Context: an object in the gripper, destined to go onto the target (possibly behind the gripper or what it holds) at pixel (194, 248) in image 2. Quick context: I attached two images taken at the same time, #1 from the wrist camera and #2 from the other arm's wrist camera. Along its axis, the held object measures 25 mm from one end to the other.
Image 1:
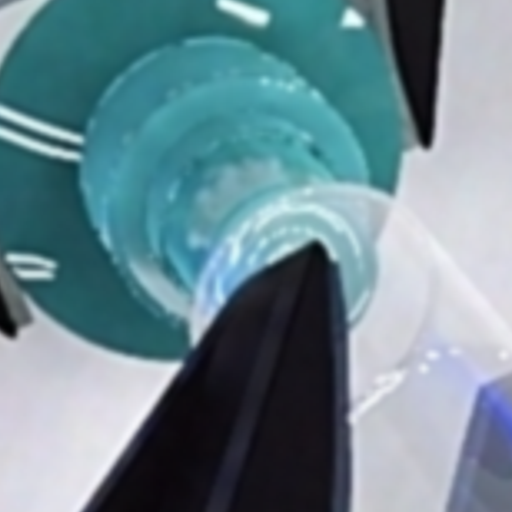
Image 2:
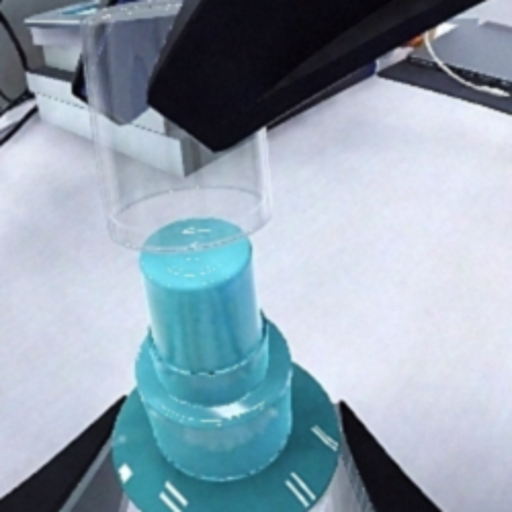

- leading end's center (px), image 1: (316, 304)
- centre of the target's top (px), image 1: (294, 274)
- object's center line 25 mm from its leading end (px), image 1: (443, 479)
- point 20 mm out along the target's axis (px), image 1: (353, 355)
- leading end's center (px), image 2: (189, 215)
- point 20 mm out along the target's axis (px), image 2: (176, 95)
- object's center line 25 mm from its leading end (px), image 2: (166, 6)
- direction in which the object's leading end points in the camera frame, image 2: [0.07, 0.91, 0.40]
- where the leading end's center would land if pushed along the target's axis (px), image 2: (192, 240)
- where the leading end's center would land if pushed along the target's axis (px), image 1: (306, 289)
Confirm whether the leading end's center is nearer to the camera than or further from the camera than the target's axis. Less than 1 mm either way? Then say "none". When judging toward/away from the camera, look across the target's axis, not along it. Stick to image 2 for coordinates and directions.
further
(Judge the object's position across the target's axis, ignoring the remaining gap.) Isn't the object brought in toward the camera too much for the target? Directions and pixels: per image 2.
No
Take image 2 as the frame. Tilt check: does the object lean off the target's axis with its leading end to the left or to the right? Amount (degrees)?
0 deg
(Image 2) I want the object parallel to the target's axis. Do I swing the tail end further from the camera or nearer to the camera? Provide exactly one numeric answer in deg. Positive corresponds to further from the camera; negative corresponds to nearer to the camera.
-12
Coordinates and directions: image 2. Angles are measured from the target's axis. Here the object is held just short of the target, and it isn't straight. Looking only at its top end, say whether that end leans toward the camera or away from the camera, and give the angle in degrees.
Away from the camera, 12°
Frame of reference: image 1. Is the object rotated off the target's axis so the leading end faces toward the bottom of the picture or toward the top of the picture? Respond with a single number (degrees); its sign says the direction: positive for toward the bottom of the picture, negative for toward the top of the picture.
-10
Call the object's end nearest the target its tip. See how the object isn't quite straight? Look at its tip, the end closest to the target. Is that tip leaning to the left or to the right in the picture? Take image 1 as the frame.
Left
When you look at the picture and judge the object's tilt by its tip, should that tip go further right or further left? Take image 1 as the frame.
The tip should go further right.
